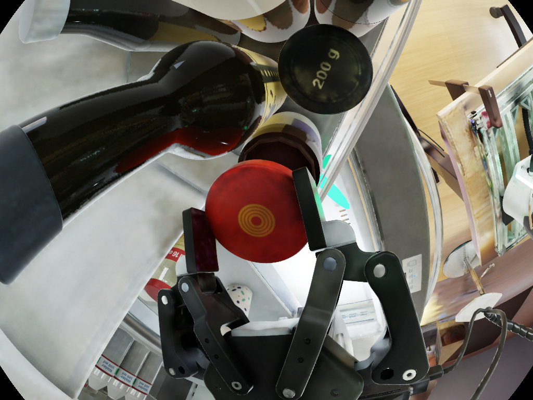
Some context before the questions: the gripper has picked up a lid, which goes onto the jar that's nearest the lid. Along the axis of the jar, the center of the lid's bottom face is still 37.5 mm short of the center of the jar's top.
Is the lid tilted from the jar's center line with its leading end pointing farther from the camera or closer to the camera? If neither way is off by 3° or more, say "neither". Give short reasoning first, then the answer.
If it were straight, the lid would be seen about 38° from end-on
It's seen about 31° from end-on
Its back end leans 38 - 31 = 7° closer to the camera, so its leading end points farther from the camera
=> Farther
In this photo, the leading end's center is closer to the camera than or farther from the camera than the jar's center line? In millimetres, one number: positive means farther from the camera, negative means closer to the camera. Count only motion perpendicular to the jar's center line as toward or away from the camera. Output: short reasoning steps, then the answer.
Leading end at (260, 211), jar at (275, 177)
Gap along the axis ≈ 37.5 mm
Pushed straight on, it lands at (272, 183)
Its miss has a component of 6.8 px farther from the camera
Scale that way ≈ 1.2 px/mm
Offset = 6.8 / 1.2 = 5.7 mm
=> 5.7
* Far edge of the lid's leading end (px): (244, 249)
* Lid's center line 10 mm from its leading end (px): (256, 220)
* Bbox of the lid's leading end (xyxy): [211, 159, 314, 254]
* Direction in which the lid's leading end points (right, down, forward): [0.19, -0.42, 0.89]
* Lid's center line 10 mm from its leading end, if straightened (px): (256, 221)
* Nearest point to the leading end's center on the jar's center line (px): (263, 204)
